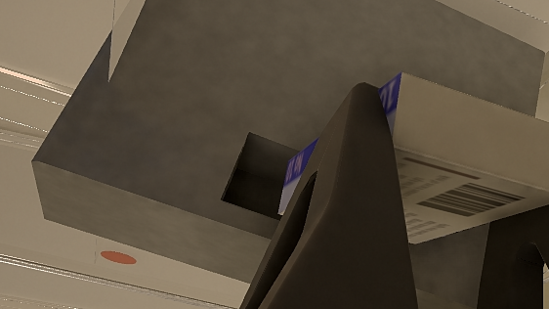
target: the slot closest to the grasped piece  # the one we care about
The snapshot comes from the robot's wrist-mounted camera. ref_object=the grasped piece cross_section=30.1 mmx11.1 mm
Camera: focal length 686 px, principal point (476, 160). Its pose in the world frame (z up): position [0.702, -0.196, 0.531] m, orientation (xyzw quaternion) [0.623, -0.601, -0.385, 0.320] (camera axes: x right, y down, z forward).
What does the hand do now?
Swing the grasped piece's rear end 6.3° left and 10.1° up in the image, pivoting on its leading end. Roll it 9.9° clockwise, as seen from its rear end. Move the grasped piece 6.8 mm left and 2.2 mm up in the image. Then push it straight in.

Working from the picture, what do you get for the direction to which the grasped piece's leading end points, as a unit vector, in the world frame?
[-0.82, 0.55, -0.16]

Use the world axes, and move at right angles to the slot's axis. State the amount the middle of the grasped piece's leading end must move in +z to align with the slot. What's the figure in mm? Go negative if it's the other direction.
-1.4

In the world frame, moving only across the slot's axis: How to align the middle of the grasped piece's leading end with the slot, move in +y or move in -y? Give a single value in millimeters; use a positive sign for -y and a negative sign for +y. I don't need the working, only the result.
-6.3

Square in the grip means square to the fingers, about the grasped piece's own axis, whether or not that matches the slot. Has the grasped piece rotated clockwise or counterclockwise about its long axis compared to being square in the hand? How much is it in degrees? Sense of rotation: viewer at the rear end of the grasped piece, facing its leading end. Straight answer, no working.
Counterclockwise, 4.2°

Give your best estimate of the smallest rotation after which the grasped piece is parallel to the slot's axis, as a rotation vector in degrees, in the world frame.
[4, 8, 7]
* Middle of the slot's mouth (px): (318, 195)
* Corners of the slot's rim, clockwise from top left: (249, 131), (405, 191), (388, 258), (220, 199)
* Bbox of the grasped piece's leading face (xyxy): [277, 161, 422, 244]
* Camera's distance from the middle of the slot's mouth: 14.7 cm
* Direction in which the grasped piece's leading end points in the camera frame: [-0.52, 0.23, 0.82]
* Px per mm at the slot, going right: 4.8
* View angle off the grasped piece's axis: 23.8°
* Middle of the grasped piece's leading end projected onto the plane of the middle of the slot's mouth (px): (350, 210)
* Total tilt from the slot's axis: 11.9°
